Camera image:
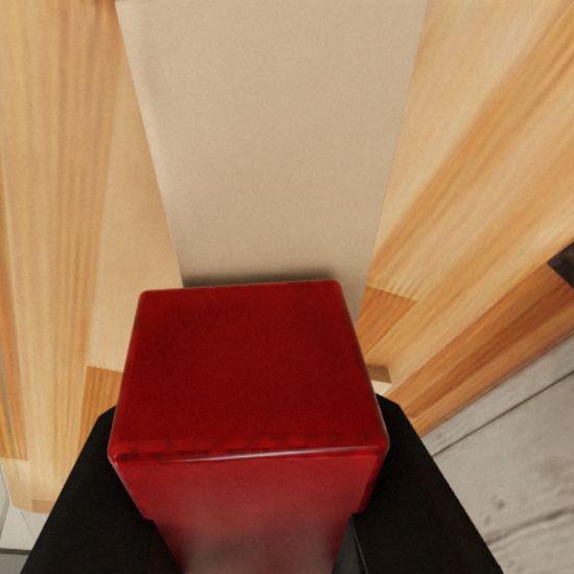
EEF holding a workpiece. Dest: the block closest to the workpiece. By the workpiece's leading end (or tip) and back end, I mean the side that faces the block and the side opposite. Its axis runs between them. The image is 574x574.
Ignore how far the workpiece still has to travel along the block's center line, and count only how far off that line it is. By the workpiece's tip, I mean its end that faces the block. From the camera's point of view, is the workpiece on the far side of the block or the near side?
The far side
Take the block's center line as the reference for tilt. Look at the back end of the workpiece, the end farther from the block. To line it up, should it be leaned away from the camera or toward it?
Away
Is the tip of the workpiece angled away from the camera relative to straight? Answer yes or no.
yes
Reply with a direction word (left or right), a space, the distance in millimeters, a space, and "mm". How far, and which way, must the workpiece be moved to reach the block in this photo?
right 6.1 mm
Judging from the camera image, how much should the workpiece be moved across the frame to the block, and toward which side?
6.1 mm toward the right
